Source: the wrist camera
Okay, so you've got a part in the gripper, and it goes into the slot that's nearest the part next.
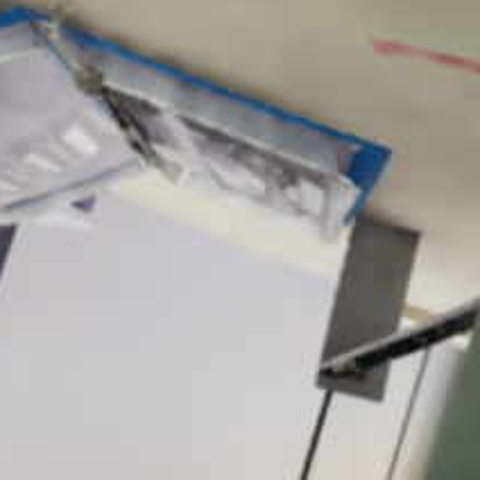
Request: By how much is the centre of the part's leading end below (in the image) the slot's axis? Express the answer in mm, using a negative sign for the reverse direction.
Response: -2

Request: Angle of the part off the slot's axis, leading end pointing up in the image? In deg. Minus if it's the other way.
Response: -14

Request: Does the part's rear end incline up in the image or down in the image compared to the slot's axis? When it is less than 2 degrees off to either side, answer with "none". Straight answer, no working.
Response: Up

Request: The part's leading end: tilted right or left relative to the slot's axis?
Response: Left

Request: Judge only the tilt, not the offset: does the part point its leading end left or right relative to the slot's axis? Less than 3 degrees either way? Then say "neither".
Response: Left

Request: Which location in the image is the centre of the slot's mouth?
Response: [349, 374]

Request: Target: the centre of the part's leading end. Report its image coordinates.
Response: [326, 373]

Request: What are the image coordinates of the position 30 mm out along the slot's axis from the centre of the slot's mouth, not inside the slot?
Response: [354, 383]

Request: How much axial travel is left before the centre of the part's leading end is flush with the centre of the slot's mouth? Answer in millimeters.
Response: Unclear when looking along the axis: probably 8 to 33 mm. A look from the side would settle it.

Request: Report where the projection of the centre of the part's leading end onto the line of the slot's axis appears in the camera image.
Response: [352, 379]

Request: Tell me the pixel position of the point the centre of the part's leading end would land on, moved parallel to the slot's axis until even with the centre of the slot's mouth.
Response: [326, 368]

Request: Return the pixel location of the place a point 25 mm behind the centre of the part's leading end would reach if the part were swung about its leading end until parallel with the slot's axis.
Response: [327, 381]
